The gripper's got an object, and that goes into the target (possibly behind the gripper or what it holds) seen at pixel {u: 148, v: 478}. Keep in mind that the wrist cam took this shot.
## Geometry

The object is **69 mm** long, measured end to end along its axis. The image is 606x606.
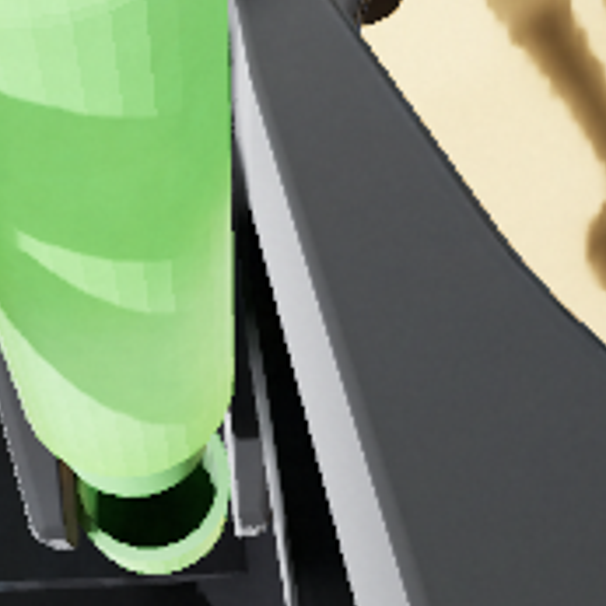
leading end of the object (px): (134, 424)
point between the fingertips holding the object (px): (72, 16)
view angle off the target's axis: 8 degrees
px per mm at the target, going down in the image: 8.6
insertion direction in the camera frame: [0.07, 0.22, 0.97]
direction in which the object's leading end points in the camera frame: [0.09, 0.44, 0.89]
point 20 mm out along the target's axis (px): (140, 452)
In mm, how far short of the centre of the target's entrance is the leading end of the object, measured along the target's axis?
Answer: Hard to tell from nearly end-on: about 17 to 33 mm. A look from the side would settle it.
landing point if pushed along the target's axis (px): (145, 463)
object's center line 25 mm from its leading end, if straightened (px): (117, 368)
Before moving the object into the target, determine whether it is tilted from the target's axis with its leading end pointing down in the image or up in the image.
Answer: down
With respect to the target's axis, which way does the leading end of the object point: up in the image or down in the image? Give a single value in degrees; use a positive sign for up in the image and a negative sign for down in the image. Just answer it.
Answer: -14
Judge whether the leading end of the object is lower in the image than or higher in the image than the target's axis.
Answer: higher
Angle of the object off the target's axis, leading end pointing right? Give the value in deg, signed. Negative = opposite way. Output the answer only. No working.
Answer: 1
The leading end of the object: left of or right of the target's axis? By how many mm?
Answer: 0.3 mm left
